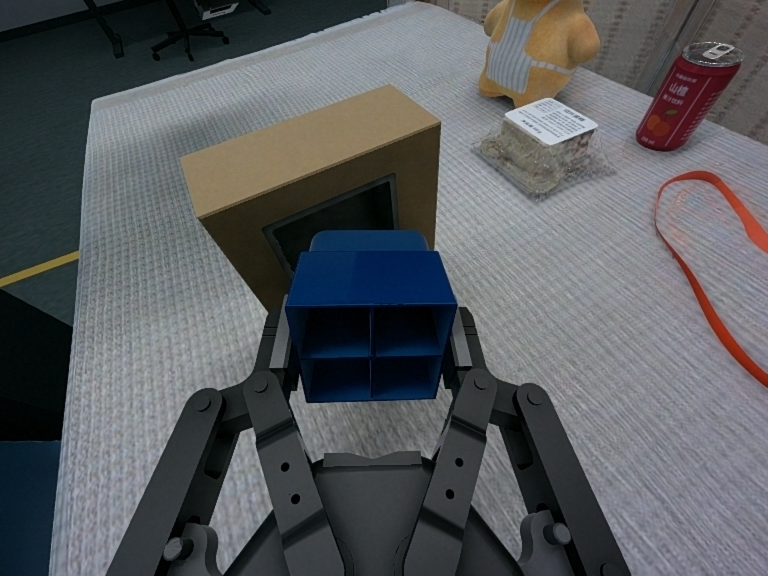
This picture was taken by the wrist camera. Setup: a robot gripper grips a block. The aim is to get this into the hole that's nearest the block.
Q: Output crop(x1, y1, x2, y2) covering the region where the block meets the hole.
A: crop(160, 110, 500, 450)
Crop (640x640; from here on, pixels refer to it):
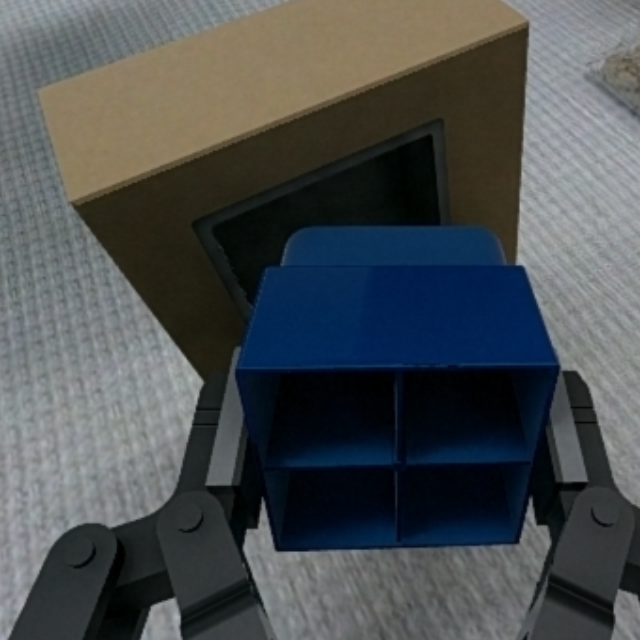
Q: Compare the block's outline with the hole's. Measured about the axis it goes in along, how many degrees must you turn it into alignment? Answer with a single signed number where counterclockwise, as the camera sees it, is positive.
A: +11 degrees
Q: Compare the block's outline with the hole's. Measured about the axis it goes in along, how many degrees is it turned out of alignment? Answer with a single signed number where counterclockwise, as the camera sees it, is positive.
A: -11 degrees
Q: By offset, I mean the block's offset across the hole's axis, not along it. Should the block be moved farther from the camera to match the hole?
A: No
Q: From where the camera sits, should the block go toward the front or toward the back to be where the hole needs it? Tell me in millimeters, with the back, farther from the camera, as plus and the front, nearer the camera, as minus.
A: -9.9 mm
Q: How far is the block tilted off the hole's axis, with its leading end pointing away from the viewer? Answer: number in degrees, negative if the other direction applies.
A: 22
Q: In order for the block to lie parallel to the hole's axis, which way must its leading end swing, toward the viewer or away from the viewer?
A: Toward
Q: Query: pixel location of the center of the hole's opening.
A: (348, 260)
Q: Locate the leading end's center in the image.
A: (394, 314)
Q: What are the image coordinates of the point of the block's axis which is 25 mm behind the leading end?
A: (395, 370)
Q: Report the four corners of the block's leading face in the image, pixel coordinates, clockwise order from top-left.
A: (281, 225), (505, 225), (485, 386), (303, 388)
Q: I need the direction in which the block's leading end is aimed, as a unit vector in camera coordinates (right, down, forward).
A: [-0.05, -0.63, 0.78]
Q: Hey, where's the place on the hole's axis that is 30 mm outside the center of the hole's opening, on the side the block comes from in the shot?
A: (393, 328)
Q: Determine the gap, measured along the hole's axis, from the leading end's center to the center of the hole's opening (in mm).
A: 19.2 mm
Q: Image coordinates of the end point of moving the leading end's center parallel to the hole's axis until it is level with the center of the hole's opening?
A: (367, 273)
